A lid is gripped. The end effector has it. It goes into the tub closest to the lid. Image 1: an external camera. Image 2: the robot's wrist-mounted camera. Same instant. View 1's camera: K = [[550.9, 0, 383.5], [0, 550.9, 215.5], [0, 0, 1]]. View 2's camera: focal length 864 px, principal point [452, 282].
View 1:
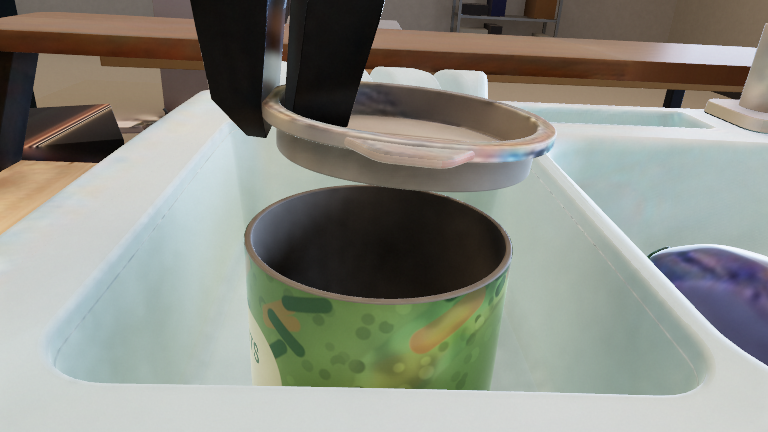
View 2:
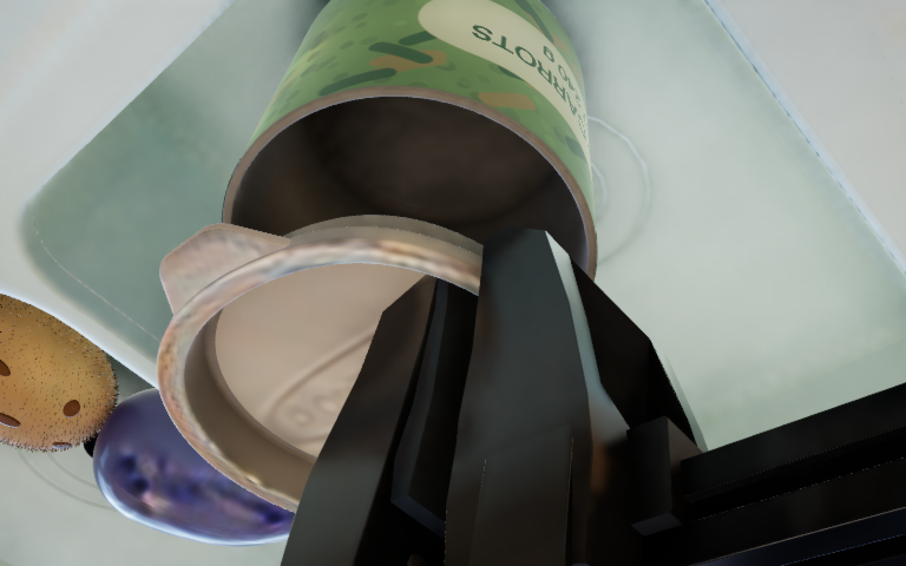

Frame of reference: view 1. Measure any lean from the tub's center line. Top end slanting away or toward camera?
away
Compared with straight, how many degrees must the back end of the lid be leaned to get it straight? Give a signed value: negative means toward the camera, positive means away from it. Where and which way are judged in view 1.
-1.7°
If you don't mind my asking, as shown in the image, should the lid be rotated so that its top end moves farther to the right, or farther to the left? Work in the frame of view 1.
Its top end should move 3.3° farther to the left.
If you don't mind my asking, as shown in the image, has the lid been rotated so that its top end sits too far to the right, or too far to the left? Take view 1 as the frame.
Its top end sits 3.3° too far to the right.
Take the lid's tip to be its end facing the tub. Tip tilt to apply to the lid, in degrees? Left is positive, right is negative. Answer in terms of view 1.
-3.3°
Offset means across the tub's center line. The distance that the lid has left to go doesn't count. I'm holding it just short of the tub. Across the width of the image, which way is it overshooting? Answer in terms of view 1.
To the right.
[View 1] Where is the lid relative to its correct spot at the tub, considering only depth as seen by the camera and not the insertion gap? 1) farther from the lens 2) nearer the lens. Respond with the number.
1
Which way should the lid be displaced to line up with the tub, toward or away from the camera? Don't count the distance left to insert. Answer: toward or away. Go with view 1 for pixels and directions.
toward
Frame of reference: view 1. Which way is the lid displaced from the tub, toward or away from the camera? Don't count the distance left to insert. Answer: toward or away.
away
